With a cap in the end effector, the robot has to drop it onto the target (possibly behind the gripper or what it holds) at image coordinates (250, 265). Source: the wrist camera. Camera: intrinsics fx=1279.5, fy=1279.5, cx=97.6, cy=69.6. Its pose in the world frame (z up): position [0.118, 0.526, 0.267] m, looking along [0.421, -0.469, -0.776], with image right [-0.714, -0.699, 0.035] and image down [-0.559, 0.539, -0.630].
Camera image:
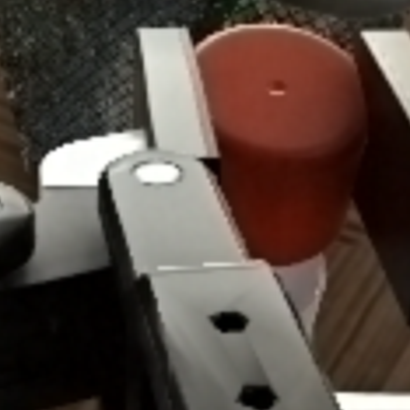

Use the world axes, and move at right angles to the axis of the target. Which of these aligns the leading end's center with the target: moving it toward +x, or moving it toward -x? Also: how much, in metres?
0.0015 m -x
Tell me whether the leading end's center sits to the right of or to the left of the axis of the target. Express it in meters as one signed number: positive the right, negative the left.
-0.0018
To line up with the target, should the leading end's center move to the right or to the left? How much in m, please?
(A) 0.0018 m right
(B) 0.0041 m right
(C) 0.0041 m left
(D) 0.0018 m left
A
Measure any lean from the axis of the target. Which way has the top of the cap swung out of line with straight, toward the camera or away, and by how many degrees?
Away from the camera, 5°
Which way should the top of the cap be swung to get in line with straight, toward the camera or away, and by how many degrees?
Toward the camera, 5°
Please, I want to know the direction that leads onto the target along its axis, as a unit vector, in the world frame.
[0.00, 0.00, -1.00]
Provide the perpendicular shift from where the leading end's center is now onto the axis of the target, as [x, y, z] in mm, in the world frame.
[-1.5, -0.9, 0.0]
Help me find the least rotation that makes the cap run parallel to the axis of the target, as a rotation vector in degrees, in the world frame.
[-4, -3, 0]
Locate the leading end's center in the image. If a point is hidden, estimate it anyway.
(254, 193)
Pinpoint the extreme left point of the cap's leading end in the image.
(164, 171)
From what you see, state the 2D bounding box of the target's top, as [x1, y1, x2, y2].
[174, 201, 326, 335]
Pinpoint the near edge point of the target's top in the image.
(234, 332)
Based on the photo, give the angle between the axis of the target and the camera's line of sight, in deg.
32
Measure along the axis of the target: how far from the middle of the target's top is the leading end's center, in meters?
0.0192 m
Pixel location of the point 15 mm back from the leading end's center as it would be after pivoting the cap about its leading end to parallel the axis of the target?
(269, 129)
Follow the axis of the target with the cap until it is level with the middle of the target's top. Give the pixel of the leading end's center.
(238, 263)
